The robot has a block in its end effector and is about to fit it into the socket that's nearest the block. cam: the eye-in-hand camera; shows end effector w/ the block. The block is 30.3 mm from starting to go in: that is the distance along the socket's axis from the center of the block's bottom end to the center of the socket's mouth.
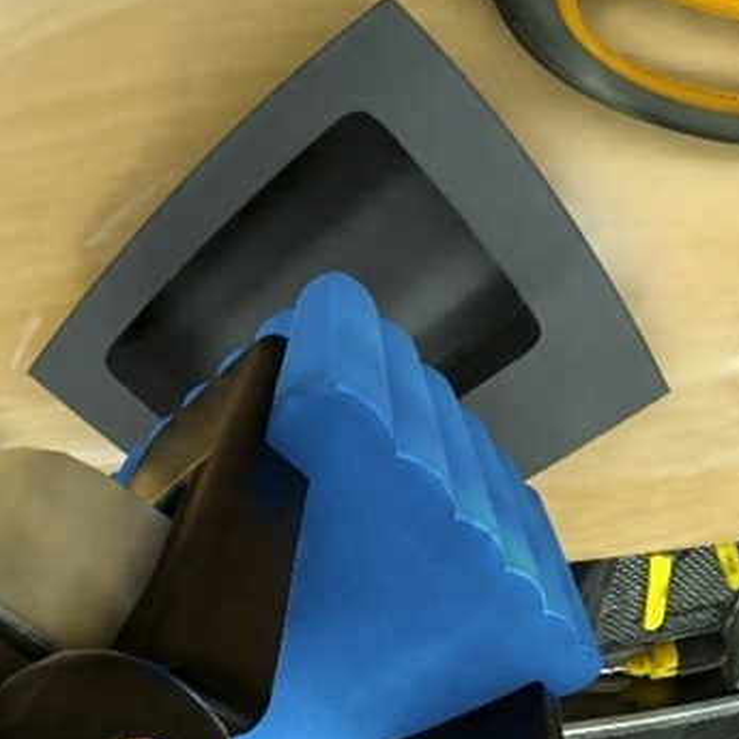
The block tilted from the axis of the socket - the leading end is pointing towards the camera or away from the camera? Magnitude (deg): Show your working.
Leading end at (282, 526)
10 mm back along its center line: (275, 576)
If it were straight, that would be at (272, 578)
The difference has a component of 2.1 px towards the camera
At about 4.99 px/mm, that's 2.1 / 4.99 = 0.4 mm
Its rear end leans asin(0.4 / 10) = 2° that way, so its leading end points away from the camera
Answer: 2° away

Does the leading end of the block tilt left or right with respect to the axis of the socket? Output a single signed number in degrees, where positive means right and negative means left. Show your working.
Leading end at (282, 526)
10 mm back along its center line: (275, 576)
If it were straight, that would be at (272, 578)
The difference has a component of 1.8 px right
At about 7.67 px/mm, that's 1.8 / 7.67 = 0.2 mm
Its rear end leans asin(0.2 / 10) = 1° that way, so its leading end points left
Answer: -1

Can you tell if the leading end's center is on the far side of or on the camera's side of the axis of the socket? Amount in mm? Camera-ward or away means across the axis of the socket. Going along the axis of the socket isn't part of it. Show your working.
Leading end at (282, 526), socket at (310, 346)
Gap along the axis ≈ 30.3 mm
Pushed straight in, it lands at (302, 412)
Its miss has a component of 66.8 px away from the camera
Scale that way ≈ 4.89 px/mm
Offset = 66.8 / 4.89 = 13.7 mm
Answer: 13.7 mm to the far side
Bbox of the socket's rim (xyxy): [92, 100, 552, 520]
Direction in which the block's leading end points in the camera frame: [0.06, -0.61, 0.79]
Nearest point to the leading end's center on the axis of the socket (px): (290, 449)
